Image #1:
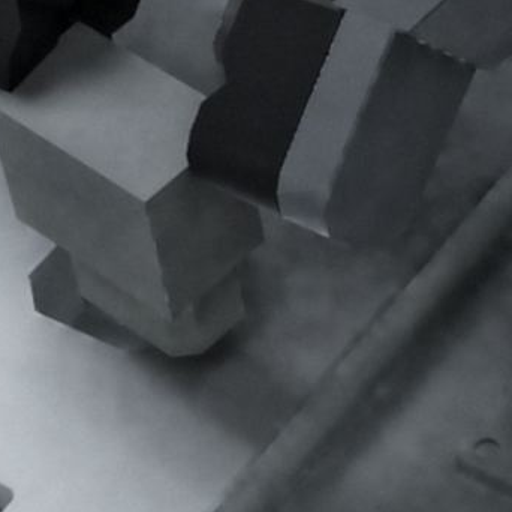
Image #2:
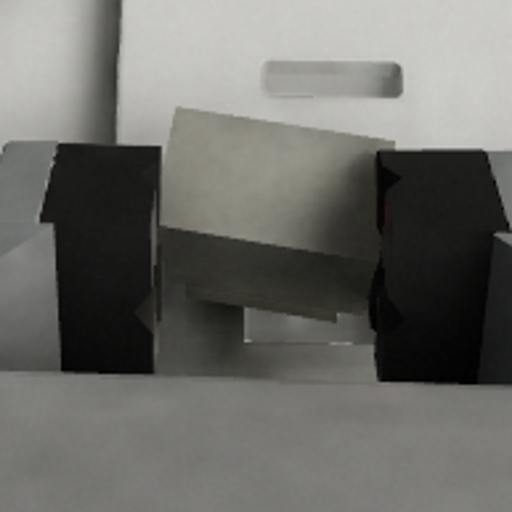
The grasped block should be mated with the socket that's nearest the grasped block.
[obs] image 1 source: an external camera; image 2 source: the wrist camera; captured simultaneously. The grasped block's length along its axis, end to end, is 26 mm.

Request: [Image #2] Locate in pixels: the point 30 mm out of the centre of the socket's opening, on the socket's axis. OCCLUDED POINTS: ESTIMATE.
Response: (357, 214)

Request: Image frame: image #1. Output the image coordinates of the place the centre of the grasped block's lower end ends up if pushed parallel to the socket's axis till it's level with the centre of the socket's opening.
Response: (161, 331)

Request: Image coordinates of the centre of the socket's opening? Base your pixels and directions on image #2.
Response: (327, 298)

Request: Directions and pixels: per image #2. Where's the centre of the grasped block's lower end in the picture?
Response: (266, 274)

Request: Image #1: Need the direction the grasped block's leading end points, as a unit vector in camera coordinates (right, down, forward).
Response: [0.23, 0.63, 0.74]

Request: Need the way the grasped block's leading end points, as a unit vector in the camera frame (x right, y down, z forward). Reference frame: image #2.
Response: [0.06, 0.42, 0.90]

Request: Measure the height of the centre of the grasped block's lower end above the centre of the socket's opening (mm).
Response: 4.4 mm

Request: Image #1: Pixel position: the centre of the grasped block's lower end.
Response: (155, 299)

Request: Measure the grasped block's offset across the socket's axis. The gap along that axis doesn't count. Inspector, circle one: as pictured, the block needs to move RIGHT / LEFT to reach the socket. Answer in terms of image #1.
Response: Left

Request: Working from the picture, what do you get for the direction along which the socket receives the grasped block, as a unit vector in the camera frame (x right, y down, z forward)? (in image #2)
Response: [0.04, 0.37, 0.93]

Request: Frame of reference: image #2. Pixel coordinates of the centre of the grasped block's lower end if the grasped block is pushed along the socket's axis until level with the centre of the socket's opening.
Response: (264, 285)

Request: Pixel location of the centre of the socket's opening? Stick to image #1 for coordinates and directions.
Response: (111, 297)

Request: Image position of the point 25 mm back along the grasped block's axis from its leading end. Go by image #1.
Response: (113, 118)

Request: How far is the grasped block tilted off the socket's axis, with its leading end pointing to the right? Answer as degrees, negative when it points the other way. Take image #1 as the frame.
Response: 1

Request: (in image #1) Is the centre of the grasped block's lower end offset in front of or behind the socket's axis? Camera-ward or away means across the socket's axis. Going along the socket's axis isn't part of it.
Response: In front

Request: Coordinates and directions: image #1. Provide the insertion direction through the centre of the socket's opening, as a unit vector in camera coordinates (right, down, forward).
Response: [0.21, 0.68, 0.70]

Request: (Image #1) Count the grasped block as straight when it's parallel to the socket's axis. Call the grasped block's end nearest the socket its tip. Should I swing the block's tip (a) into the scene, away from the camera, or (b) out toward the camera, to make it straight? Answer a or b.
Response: b

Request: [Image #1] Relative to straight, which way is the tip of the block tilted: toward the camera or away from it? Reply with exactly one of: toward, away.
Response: away

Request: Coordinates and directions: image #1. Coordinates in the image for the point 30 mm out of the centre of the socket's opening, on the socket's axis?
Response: (62, 69)

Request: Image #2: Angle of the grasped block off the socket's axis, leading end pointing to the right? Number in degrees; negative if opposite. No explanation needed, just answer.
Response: 2

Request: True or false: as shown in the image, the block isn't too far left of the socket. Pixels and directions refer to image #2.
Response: False

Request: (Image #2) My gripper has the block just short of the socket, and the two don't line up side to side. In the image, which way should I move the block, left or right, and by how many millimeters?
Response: Right, 7.2 mm
